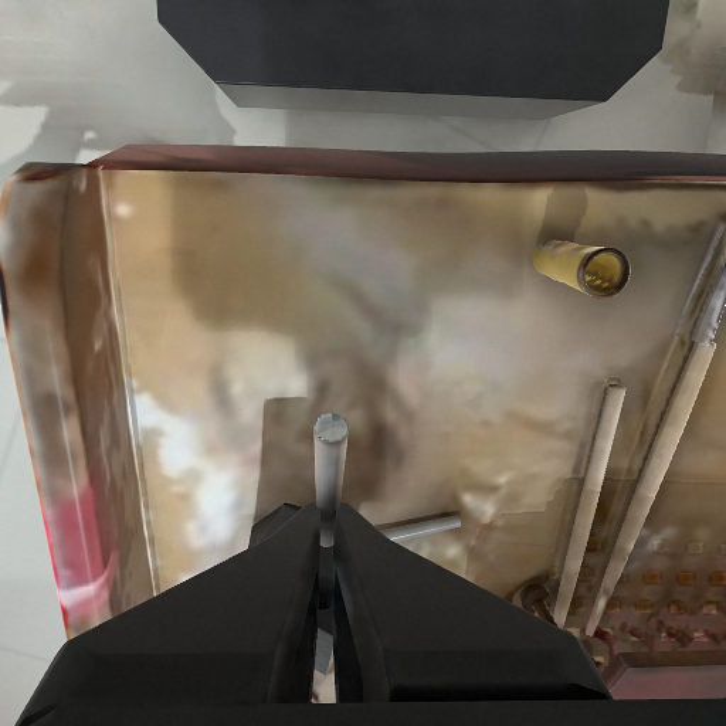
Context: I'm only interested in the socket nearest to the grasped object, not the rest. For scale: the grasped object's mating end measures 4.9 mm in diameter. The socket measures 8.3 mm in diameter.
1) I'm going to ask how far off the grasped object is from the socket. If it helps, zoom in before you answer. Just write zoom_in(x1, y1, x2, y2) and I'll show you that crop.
zoom_in(230, 440, 450, 660)
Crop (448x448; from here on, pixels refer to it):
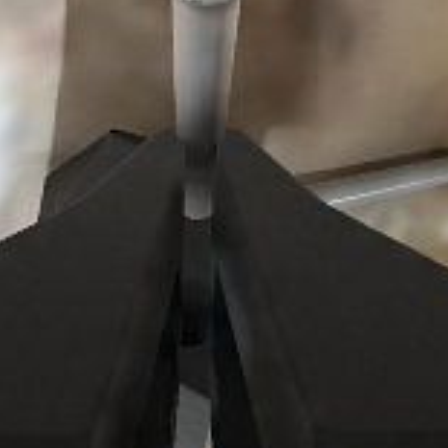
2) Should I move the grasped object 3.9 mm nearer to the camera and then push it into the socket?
Not yet. Swing the grasped object's rear end 3° to the right and 4° further from the camera, pivoting on its leading end. Then make that move, and guide it straight in.
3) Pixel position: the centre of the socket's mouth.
(186, 312)
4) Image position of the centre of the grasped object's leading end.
(197, 200)
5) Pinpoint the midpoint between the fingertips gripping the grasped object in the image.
(198, 183)
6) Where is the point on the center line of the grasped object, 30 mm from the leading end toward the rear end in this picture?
(203, 60)
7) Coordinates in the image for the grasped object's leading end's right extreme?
(217, 203)
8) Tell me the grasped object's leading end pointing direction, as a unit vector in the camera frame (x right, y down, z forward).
[-0.06, 0.66, 0.75]
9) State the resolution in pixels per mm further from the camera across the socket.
8.1
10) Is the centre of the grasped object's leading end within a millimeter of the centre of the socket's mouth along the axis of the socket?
no
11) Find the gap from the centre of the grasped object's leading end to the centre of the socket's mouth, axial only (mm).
20.0 mm
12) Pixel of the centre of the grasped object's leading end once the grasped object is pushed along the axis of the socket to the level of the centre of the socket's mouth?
(183, 279)
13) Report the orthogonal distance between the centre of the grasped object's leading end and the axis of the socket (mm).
4.1 mm
